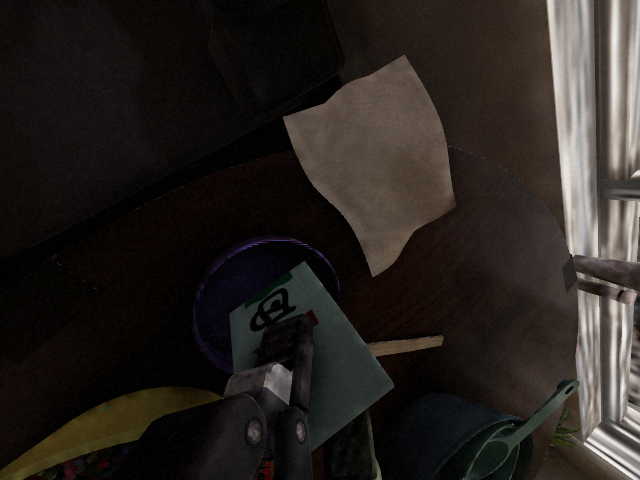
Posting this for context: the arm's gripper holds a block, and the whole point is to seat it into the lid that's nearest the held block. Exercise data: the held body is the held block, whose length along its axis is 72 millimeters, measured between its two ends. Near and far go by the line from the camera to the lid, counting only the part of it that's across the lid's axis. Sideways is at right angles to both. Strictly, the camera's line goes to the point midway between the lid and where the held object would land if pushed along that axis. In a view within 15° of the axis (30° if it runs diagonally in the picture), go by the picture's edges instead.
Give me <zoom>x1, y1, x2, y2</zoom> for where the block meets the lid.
<zoom>120, 150, 450, 480</zoom>
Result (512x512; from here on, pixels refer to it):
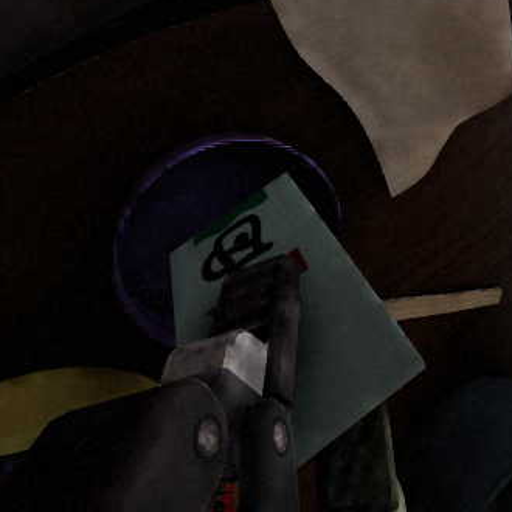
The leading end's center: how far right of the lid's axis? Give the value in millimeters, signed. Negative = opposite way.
7.3
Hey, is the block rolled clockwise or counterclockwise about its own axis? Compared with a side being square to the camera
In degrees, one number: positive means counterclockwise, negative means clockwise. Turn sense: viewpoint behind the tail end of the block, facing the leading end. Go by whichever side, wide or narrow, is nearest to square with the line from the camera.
13.4
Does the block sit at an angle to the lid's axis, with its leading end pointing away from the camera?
No
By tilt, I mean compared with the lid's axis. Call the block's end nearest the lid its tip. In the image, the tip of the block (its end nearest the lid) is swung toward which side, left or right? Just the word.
right
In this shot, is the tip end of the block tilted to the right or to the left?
It's tilted to the right.
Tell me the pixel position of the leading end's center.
(265, 254)
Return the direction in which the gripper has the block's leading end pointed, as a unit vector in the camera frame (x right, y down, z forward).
[-0.34, -0.33, 0.88]
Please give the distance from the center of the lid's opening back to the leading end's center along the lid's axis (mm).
10.3 mm
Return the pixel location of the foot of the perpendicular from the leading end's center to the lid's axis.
(247, 262)
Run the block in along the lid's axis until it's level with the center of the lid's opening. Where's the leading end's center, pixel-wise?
(257, 242)
